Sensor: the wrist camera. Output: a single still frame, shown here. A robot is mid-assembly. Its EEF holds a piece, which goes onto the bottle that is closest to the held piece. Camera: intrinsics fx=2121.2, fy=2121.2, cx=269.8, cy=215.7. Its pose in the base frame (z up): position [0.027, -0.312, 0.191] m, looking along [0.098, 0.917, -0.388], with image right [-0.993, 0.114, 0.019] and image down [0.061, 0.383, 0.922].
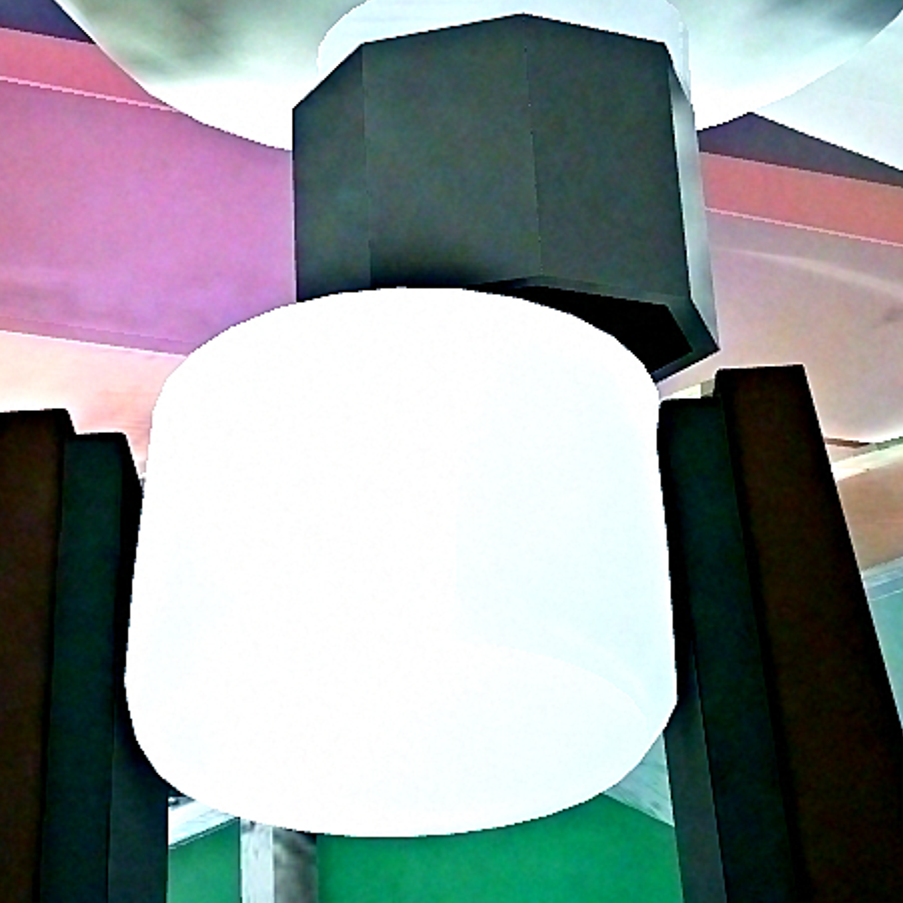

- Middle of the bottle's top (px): x=511, y=351
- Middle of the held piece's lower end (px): x=404, y=430
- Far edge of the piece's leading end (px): x=416, y=548
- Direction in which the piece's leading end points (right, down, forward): [0.00, -0.81, 0.59]
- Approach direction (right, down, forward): [-0.02, -0.92, 0.39]
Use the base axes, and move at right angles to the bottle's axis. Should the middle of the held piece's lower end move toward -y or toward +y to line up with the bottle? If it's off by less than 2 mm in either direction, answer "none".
none
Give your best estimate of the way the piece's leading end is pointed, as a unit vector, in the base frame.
[0.00, 0.24, -0.97]
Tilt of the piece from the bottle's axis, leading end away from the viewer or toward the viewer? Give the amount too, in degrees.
13.6 degrees away
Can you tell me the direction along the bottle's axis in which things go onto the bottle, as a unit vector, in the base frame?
[0.00, 0.00, -1.00]
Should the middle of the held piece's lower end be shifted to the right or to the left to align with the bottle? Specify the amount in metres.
0.006 m right
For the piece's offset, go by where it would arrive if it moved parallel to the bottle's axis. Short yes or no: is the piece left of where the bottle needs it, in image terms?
Yes
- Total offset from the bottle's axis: 0.006 m
